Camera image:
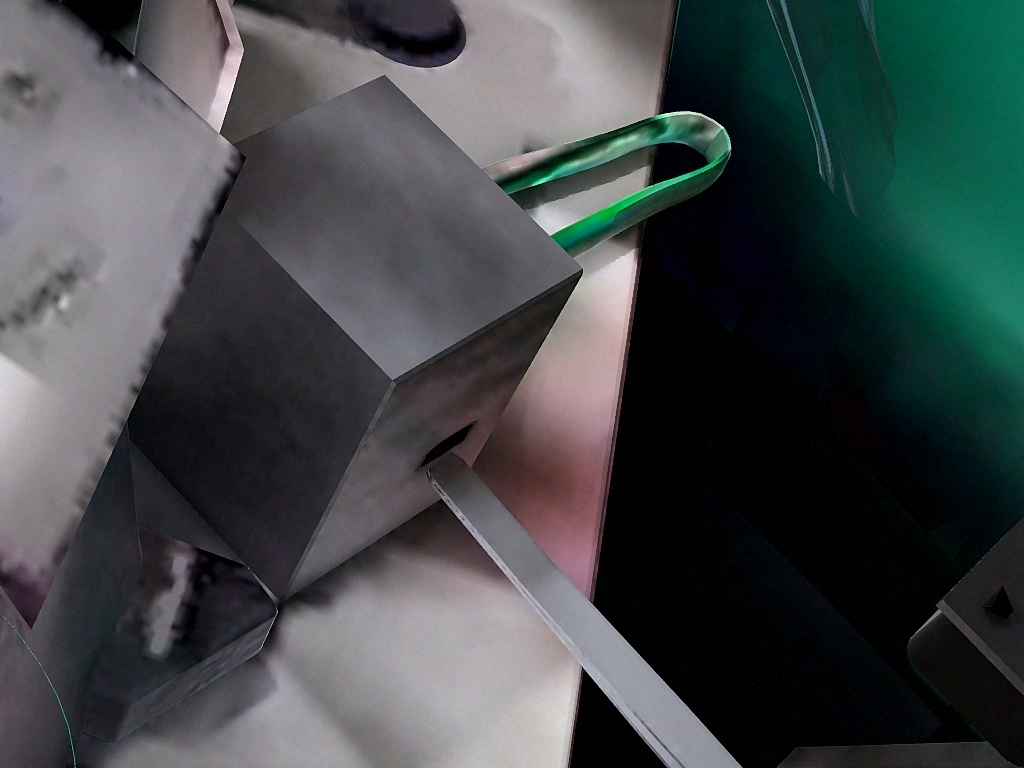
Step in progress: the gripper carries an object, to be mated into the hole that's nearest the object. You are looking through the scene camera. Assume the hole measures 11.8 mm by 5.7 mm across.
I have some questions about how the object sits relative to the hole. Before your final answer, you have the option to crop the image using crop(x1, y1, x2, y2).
crop(370, 410, 590, 630)
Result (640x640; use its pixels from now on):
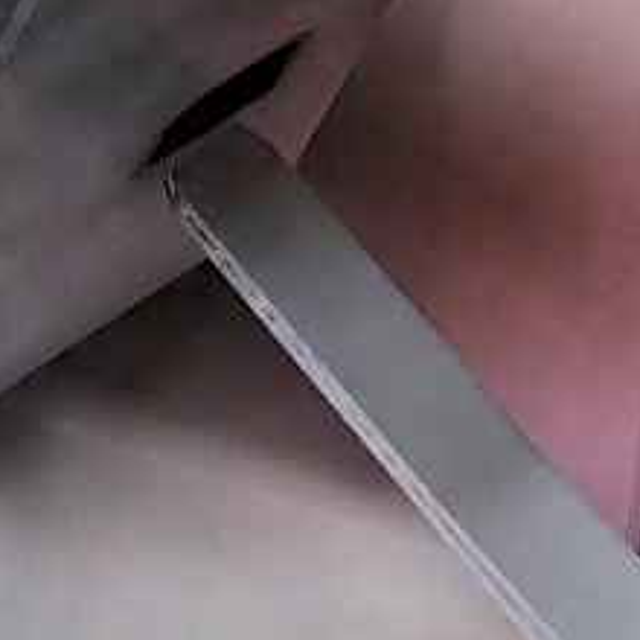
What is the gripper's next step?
Tilt the object's rear end 2° to the right and 9° nearer to the camera, pivoting on its leading end. Shift the object 3.1 mm to the right and 2.2 mm nearer to the camera. Then guide it straight in.
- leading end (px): [199, 150]
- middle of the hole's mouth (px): [223, 101]
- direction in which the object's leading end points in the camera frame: [-0.67, -0.74, 0.10]
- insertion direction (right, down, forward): [-0.68, -0.69, 0.25]
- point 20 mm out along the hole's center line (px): [453, 336]
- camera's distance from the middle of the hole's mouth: 40.8 cm
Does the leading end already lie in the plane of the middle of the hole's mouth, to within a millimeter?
yes
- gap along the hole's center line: 0.5 mm
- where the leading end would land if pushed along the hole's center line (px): [193, 143]
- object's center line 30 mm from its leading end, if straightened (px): [543, 504]
